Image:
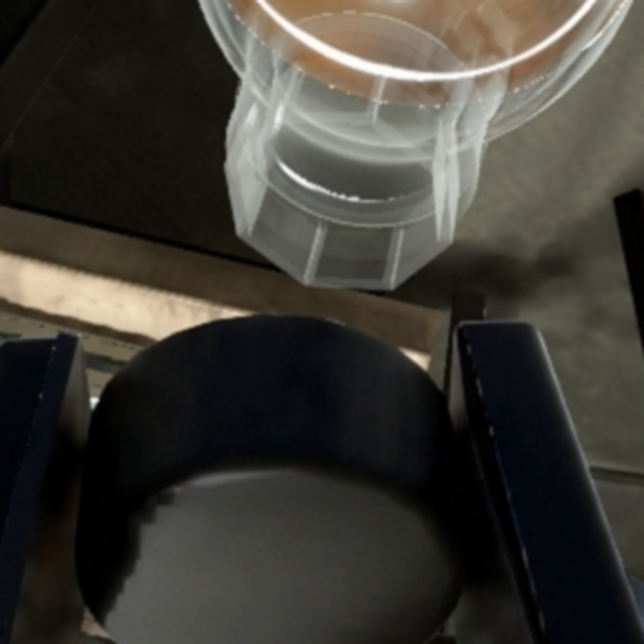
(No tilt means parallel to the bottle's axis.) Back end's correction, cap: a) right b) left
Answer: b
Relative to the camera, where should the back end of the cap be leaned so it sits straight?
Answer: Away from the camera
